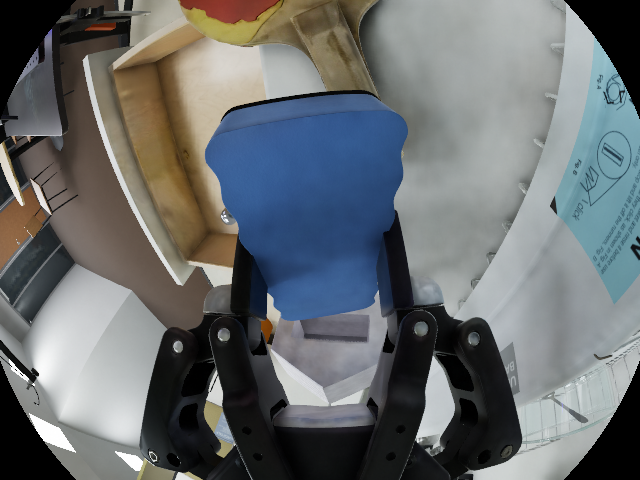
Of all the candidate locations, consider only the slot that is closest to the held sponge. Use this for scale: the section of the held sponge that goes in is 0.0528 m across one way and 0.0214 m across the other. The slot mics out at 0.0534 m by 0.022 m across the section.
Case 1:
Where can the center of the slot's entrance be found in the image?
(331, 326)

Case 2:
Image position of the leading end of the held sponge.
(326, 299)

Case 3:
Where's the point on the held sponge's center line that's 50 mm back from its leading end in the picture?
(319, 243)

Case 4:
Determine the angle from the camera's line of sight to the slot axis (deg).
29°

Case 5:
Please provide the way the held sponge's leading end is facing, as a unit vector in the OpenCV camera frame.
[0.08, 0.66, 0.75]

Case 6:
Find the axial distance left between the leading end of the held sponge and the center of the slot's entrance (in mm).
33 mm

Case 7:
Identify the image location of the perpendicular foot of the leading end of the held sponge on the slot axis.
(327, 299)

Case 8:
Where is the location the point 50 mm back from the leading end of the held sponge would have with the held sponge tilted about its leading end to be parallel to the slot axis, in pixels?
(316, 231)

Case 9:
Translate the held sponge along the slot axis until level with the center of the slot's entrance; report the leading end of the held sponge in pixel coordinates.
(330, 326)

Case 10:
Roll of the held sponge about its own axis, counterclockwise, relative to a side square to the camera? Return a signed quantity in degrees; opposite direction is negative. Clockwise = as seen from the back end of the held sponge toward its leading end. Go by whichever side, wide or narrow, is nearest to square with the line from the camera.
3

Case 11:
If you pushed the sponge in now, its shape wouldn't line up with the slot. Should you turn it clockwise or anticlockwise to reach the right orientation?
Turn it clockwise.

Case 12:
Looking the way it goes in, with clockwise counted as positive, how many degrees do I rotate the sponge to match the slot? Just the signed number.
+16

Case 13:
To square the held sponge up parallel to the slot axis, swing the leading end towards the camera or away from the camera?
Towards
